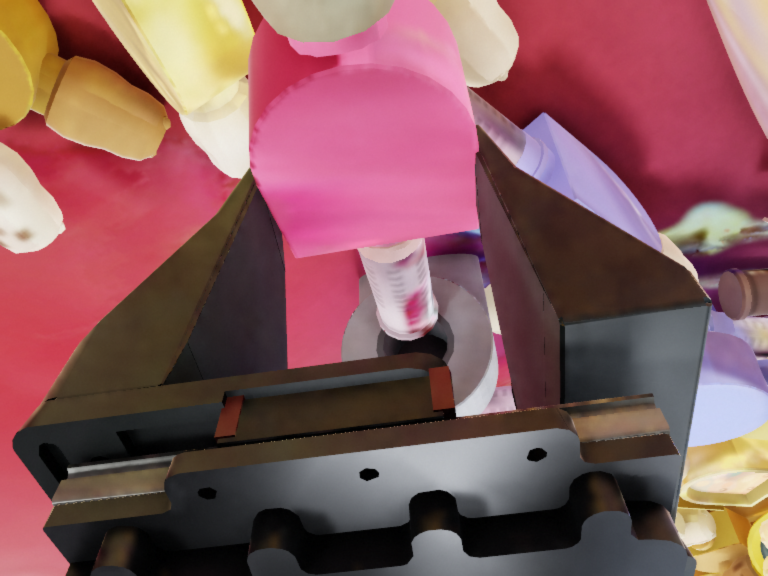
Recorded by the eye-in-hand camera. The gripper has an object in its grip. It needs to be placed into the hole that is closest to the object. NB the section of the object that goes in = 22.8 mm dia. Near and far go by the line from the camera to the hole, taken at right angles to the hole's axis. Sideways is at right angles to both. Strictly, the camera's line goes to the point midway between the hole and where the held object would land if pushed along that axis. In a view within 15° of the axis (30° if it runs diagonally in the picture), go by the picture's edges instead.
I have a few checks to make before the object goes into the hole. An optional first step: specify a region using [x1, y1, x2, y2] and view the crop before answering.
[280, 200, 520, 440]
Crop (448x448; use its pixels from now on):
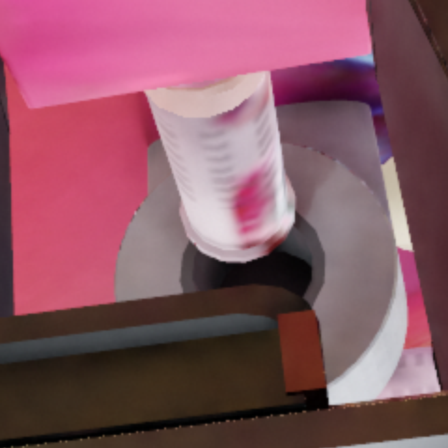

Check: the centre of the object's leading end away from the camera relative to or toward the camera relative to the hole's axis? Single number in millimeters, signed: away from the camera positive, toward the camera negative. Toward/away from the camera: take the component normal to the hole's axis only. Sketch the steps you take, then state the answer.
Leading end at (238, 210), hole at (251, 268)
Gap along the axis ≈ 2.1 mm
Pushed straight in, it lands at (240, 215)
Its miss has a component of 52.7 px away from the camera
Scale that way ≈ 4.55 px/mm
Offset = 52.7 / 4.55 = 11.6 mm
Answer: 11.6

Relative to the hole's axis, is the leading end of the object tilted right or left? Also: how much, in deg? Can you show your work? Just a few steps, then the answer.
Leading end at (238, 210)
50 mm back along its center line: (208, 86)
If it were straight, that would be at (181, 92)
The difference has a component of 27.0 px right
At about 6.09 px/mm, that's 27.0 / 6.09 = 4.4 mm
Its rear end leans asin(4.4 / 50) = 5° that way, so its leading end points left
Answer: left, 5°
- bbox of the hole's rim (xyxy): [192, 212, 312, 326]
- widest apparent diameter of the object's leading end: 115 px
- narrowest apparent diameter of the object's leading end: 103 px
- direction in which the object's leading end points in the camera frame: [0.13, 0.44, 0.89]
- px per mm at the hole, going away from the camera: 4.7
